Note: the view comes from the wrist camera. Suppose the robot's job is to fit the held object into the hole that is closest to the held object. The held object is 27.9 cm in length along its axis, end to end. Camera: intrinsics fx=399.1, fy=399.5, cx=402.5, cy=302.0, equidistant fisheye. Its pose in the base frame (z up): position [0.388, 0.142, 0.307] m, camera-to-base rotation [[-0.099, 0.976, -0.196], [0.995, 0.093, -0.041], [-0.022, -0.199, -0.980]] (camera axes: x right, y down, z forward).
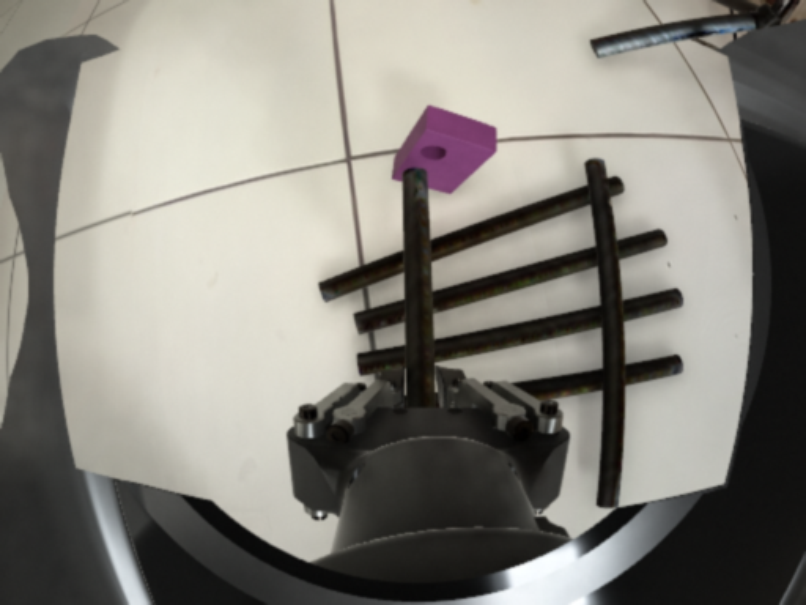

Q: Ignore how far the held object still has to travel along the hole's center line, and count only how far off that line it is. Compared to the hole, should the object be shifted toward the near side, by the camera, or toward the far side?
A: Toward the near side, 5 mm.

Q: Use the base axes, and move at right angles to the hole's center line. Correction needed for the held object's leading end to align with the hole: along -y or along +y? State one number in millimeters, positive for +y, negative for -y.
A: 12

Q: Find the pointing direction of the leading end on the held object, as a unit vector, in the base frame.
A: [-0.99, -0.11, -0.08]

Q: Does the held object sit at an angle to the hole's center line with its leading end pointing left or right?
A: Left

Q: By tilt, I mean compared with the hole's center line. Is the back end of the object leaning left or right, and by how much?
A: Right, 6.5°

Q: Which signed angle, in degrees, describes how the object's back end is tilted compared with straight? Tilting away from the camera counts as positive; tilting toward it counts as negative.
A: -4.8°

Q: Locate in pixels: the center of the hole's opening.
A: (433, 152)

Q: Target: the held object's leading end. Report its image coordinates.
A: (415, 174)

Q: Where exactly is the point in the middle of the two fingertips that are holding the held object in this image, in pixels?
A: (419, 369)

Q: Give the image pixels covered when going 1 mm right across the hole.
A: 1.4

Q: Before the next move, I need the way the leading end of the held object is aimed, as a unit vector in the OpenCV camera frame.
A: [-0.01, -0.96, 0.28]

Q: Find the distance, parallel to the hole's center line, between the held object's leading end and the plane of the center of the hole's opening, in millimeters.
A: 17 mm

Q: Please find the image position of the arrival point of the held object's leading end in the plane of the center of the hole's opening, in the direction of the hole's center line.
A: (417, 154)
